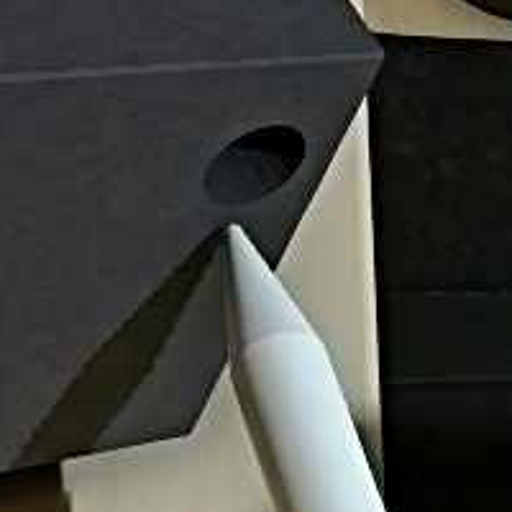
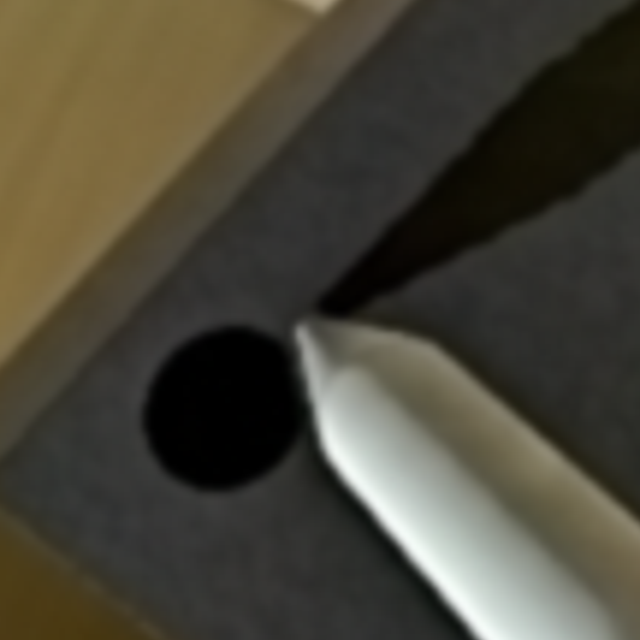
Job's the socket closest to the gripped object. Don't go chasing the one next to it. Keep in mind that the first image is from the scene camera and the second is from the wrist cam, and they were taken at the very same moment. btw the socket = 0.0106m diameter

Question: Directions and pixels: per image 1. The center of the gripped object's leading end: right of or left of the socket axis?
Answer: left
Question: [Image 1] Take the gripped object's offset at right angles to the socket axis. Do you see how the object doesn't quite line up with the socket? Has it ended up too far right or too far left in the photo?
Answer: It's ended up too far left.
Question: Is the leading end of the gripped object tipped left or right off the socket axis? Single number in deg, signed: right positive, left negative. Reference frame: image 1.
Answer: +8
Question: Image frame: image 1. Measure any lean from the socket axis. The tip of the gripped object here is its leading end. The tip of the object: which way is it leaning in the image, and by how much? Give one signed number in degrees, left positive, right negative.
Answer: -8°
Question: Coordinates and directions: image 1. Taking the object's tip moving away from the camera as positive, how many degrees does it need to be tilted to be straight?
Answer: -9°
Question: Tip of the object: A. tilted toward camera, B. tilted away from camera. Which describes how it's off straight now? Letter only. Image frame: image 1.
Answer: B
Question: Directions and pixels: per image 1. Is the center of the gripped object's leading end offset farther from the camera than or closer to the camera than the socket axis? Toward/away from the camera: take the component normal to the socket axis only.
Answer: farther
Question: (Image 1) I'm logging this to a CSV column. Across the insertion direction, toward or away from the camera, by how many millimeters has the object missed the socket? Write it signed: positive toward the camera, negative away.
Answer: -5
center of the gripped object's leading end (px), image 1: [230, 228]
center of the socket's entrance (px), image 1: [254, 166]
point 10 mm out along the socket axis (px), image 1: [303, 245]
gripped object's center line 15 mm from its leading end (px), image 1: [272, 347]
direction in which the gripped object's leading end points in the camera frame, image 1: [-0.29, -0.75, 0.59]
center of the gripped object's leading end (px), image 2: [308, 326]
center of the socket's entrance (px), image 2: [226, 408]
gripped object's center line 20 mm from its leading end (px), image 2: [408, 427]
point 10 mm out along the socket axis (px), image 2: [245, 438]
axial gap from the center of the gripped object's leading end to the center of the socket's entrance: 0.001 m
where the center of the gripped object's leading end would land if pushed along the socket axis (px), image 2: [306, 324]
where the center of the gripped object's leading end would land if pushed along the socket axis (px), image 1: [225, 220]
